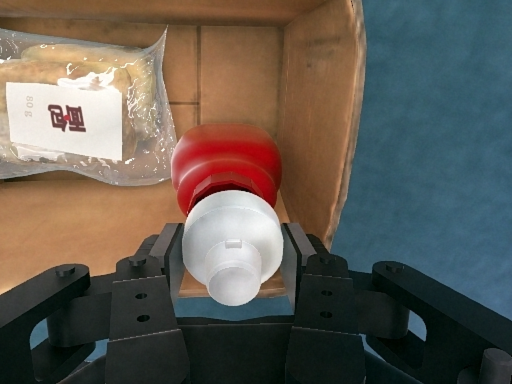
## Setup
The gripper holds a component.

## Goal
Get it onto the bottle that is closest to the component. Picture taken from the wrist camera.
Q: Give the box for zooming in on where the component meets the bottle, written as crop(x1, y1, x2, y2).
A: crop(150, 150, 330, 330)
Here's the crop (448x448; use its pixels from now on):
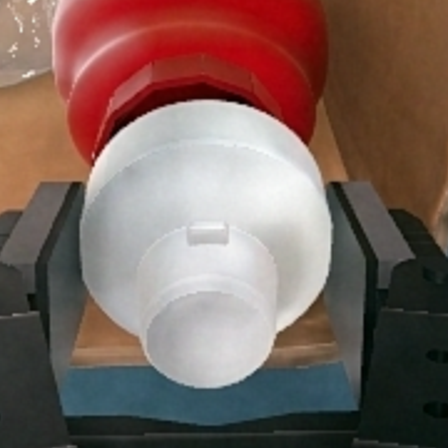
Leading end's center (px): (206, 204)
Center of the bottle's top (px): (193, 170)
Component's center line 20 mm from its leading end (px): (207, 274)
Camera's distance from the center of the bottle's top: 16.6 cm
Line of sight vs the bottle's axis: 24°
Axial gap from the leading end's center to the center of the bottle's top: 4 mm
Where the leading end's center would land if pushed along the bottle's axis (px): (205, 194)
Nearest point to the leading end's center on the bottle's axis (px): (193, 179)
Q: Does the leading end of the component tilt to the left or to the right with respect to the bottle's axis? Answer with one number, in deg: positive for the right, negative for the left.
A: 1
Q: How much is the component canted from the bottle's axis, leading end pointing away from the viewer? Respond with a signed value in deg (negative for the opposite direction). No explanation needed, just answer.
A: -7
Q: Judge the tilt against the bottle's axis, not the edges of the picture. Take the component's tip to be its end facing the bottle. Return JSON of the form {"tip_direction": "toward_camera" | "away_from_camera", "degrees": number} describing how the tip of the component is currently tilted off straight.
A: {"tip_direction": "toward_camera", "degrees": 7}
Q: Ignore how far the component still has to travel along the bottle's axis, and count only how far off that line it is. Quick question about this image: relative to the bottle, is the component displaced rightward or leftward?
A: It's displaced rightward.
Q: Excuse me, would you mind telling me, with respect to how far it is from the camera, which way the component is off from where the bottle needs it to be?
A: Too far from the camera
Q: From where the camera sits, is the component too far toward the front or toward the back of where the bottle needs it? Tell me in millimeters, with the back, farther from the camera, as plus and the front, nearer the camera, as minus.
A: +5 mm
